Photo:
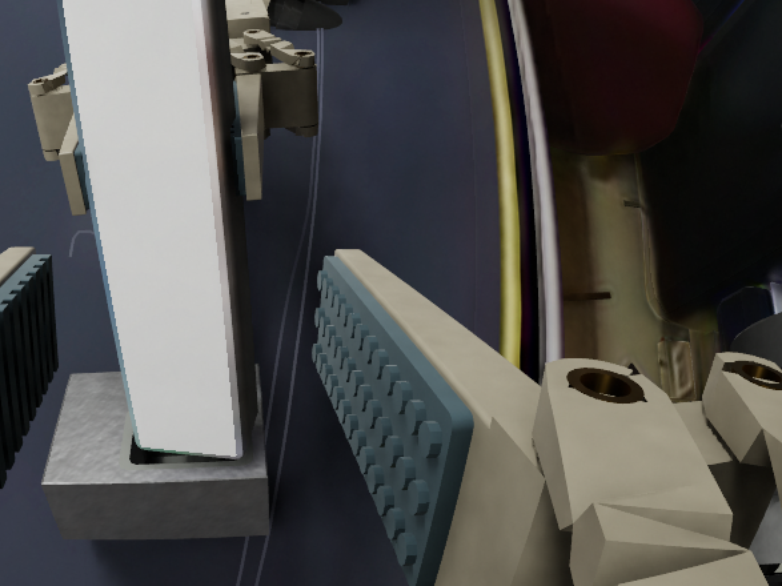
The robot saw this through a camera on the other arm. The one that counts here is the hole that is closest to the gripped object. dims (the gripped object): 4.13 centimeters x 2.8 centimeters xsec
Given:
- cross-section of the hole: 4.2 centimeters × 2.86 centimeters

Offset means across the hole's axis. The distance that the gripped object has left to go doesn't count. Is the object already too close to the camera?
Yes
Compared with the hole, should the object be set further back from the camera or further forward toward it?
Further back
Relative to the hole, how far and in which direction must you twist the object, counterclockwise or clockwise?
Twist it 13° counterclockwise.
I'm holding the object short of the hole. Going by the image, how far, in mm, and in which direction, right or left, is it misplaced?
5 mm, right
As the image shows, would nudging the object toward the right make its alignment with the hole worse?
Yes
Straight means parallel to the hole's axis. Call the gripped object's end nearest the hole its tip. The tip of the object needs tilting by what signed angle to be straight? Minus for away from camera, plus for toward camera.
-5°
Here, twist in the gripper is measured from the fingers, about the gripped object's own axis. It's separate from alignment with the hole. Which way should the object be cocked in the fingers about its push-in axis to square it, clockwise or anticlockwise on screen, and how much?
anticlockwise, 12°
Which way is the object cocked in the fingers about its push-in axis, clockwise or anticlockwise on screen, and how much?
clockwise, 12°
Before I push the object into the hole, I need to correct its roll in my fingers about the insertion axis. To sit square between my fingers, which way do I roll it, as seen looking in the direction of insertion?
Counterclockwise
